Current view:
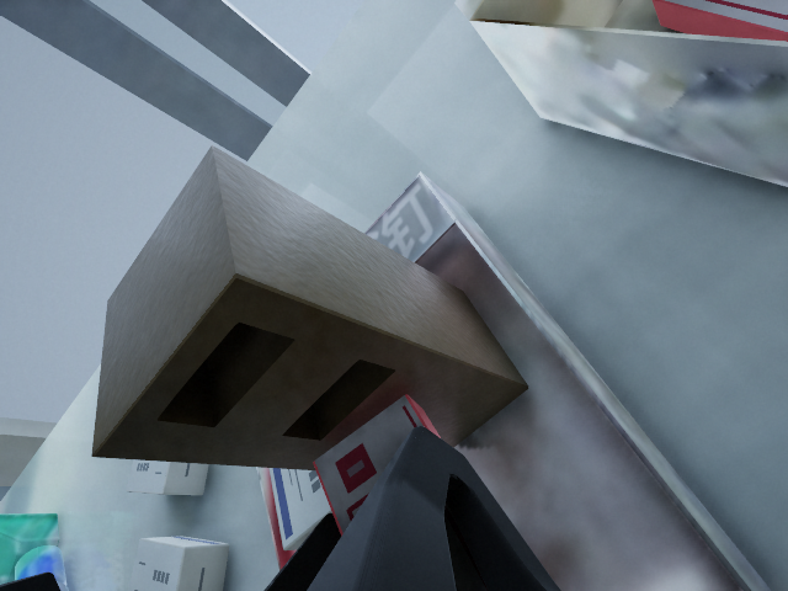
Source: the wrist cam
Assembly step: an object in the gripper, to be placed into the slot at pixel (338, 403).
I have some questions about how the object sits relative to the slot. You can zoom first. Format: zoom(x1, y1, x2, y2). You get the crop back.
zoom(280, 250, 520, 490)
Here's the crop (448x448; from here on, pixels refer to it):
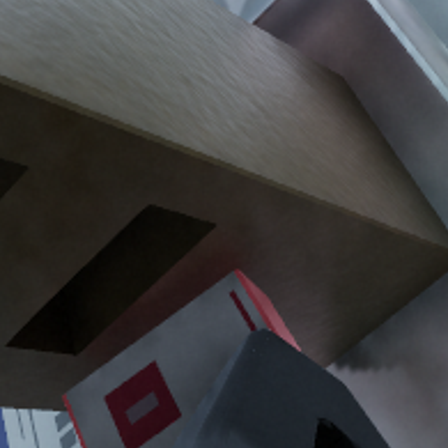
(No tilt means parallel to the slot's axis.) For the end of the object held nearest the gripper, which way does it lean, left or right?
right
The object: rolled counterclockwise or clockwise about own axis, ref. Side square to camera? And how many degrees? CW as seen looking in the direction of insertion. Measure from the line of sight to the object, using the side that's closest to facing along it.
15° counterclockwise
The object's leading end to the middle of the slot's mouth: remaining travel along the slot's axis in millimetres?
4.2 mm
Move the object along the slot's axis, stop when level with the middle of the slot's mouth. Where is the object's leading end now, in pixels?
[158, 317]
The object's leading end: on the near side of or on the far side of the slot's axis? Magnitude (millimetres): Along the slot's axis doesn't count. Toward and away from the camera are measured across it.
13.0 mm to the far side
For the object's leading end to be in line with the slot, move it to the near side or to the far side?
near side
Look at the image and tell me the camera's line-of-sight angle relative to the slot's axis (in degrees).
59
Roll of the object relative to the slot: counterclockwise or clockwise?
clockwise
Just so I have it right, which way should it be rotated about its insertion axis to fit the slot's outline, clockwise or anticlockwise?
Anticlockwise
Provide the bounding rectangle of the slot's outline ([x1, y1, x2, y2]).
[2, 203, 218, 355]
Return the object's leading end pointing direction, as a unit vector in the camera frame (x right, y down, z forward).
[-0.45, -0.63, 0.63]
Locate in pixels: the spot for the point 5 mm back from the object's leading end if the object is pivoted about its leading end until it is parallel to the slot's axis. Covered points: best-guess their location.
[178, 374]
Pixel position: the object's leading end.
[167, 342]
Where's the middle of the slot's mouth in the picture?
[109, 285]
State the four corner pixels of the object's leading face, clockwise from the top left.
[60, 395], [237, 267], [266, 294], [102, 412]
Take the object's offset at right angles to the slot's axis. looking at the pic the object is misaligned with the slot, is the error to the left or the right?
to the right
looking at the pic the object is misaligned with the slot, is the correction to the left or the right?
to the left
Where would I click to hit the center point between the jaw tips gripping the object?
[209, 444]
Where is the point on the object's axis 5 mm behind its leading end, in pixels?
[182, 372]
